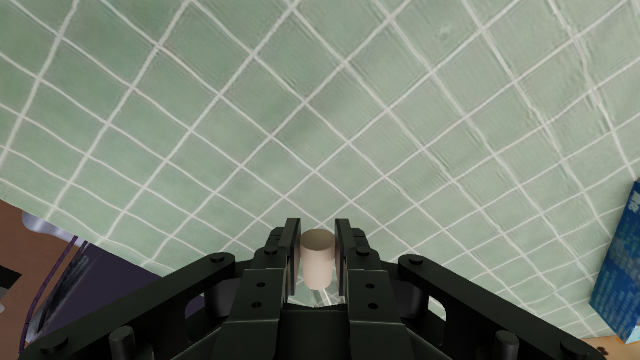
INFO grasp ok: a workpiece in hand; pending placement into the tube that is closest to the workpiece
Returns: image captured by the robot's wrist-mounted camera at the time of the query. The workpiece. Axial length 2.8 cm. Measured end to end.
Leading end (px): [317, 280]
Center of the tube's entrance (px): [326, 292]
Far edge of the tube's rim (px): [321, 280]
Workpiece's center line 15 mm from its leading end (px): [317, 258]
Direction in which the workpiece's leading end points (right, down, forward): [-0.01, 0.90, 0.43]
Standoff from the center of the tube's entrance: 13 mm
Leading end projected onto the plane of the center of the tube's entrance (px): [322, 293]
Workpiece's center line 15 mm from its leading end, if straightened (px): [311, 263]

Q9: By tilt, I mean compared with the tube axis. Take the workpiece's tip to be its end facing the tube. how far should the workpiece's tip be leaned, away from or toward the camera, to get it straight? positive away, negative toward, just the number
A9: +7°

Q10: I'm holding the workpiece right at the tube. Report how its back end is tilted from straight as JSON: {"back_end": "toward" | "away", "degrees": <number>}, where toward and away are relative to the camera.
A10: {"back_end": "away", "degrees": 7}

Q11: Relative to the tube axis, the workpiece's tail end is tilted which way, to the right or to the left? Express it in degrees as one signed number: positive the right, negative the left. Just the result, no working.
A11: +16

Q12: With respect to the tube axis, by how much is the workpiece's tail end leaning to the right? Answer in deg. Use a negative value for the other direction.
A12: +16

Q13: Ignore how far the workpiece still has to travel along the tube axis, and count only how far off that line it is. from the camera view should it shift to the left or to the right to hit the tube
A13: to the right

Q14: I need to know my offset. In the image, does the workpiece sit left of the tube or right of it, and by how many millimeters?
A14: Left of it, 2 mm
